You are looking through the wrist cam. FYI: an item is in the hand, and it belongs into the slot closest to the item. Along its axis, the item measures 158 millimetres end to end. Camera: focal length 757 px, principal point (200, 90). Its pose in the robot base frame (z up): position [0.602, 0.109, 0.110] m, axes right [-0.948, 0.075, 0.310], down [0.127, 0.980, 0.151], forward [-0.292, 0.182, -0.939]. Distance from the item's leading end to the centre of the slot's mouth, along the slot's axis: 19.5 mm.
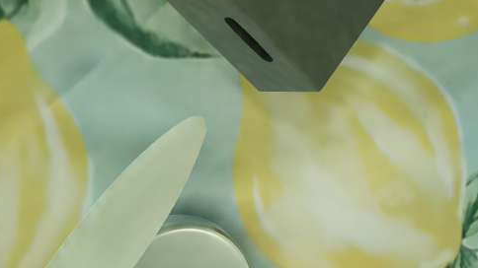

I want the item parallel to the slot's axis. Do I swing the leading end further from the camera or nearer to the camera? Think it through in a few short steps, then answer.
If it were straight, the item would be seen about 75° from end-on
It's seen about 63° from end-on
Its back end leans 75 - 63 = 12° nearer to the camera, so its leading end points further from the camera
=> nearer

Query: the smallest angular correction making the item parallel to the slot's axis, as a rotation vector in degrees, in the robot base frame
[-8, 8, 4]

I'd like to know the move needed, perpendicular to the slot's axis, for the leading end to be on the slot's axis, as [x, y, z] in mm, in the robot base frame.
[1.0, 0.0, -3.5]

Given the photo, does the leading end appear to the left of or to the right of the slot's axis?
right

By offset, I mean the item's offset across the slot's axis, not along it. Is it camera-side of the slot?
Yes.

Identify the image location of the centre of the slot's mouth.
(248, 40)

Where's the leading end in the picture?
(201, 118)

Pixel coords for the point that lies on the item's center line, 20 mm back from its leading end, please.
(140, 199)

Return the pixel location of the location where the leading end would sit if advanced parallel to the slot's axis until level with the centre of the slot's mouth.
(260, 41)
